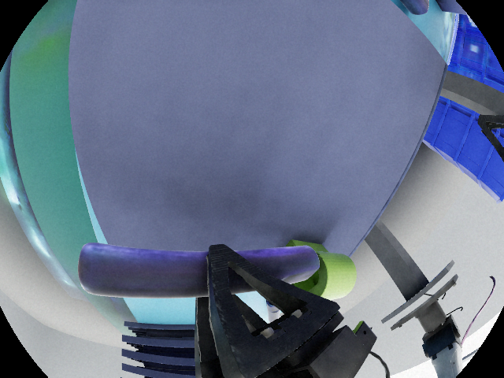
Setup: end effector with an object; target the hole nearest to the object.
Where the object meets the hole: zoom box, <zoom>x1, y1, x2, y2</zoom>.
<zoom>160, 178, 360, 378</zoom>
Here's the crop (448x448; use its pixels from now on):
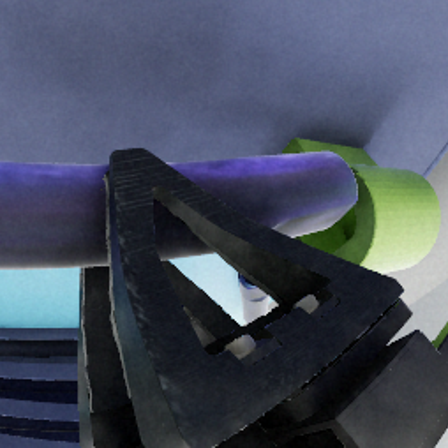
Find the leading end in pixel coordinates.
(328, 190)
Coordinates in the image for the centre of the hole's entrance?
(325, 222)
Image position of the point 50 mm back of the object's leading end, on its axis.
(232, 204)
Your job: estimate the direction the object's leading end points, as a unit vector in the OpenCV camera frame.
[0.85, 0.13, 0.51]
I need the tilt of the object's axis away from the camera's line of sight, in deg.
43°
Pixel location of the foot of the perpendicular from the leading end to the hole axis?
(317, 222)
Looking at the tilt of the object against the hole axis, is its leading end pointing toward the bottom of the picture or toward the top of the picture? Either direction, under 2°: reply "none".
Up
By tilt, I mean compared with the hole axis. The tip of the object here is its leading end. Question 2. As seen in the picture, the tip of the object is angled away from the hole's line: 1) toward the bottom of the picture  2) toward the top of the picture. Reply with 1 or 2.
2
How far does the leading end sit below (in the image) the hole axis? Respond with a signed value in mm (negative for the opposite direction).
-14
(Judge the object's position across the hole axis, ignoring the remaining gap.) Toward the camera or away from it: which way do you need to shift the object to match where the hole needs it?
Away
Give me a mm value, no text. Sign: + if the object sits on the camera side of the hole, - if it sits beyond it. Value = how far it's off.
5
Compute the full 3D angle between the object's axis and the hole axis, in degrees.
10°
